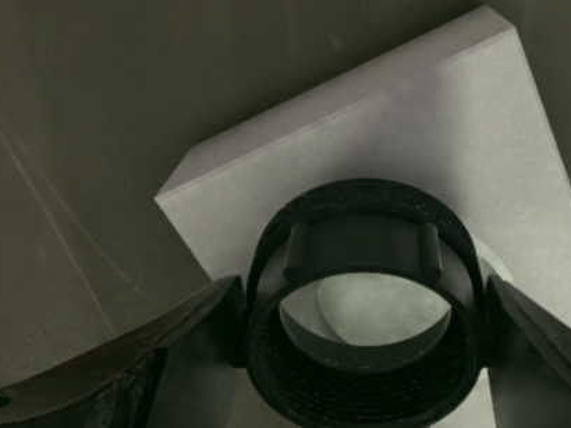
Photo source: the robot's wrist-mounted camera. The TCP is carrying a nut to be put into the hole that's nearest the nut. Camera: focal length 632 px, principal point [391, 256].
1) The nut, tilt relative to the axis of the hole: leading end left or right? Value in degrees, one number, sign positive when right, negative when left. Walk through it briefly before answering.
Leading end at [367, 274]
30 mm back along its center line: [365, 356]
If it were straight, that would be at [368, 344]
The difference has a component of 3.7 px left
At about 4.65 px/mm, that's 3.7 / 4.65 = 0.8 mm
Its back end leans asin(0.8 / 30) = 2° that way, so its leading end points right
Answer: 2
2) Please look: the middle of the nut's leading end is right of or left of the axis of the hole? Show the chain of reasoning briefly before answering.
Leading end at [367, 274], hole at [410, 321]
Gap along the axis ≈ 14.6 mm
Pushed straight in, it lands at [367, 247]
Its miss has a component of 38.2 px left
Scale that way ≈ 3.5 px/mm
Offset = 38.2 / 3.5 = 10.9 mm
Answer: Left
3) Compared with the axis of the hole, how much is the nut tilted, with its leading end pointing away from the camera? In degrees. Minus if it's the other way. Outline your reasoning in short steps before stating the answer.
If it were straight, the nut would be seen about 30° from end-on
It's seen about 36° from end-on
Its back end leans 36 - 30 = 6° away from the camera, so its leading end points towards the camera
Answer: -6
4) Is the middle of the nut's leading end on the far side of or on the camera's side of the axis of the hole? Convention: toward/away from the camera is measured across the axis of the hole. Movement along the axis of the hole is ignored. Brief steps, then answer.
Leading end at [367, 274], hole at [410, 321]
Gap along the axis ≈ 14.6 mm
Pushed straight in, it lands at [367, 247]
Its miss has a component of 76.7 px towards the camera
Scale that way ≈ 3.0 px/mm
Offset = 76.7 / 3.0 = 25.6 mm
Answer: Camera's side
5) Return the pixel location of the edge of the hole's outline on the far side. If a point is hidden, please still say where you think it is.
[414, 398]
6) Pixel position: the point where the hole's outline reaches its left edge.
[310, 328]
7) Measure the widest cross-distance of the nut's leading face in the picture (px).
219 px
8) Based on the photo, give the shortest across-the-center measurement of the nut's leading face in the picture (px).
177 px
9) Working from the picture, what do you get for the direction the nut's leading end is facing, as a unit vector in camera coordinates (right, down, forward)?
[-0.02, -0.57, 0.82]
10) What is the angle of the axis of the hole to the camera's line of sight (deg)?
35 degrees
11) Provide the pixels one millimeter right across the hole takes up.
3.4
